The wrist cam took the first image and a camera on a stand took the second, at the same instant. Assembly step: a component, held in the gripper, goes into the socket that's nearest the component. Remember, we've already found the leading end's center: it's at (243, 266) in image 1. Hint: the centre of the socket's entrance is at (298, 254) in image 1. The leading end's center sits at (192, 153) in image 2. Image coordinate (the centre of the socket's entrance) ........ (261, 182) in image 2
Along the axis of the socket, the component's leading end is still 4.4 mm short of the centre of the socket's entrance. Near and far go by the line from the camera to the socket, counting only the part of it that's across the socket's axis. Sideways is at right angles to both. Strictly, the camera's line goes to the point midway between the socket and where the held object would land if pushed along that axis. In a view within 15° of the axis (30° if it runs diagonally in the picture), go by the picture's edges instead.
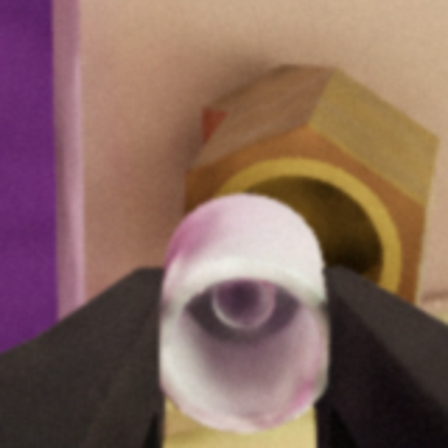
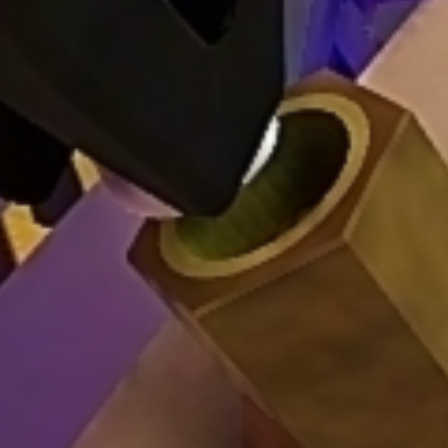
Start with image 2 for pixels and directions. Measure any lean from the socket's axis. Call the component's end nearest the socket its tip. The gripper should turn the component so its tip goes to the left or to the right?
So the tip goes to the right.
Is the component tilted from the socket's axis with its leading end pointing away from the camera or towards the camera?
away
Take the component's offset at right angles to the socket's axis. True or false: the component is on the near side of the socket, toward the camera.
False
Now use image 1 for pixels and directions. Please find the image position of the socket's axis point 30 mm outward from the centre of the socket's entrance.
(232, 414)
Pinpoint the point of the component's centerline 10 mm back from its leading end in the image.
(243, 311)
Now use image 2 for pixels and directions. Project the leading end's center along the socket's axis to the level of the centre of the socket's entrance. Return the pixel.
(219, 187)
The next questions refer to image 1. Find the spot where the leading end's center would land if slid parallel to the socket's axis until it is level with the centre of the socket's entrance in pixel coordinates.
(252, 248)
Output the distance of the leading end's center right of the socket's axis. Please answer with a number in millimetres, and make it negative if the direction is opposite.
-4.6
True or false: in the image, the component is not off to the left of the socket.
False
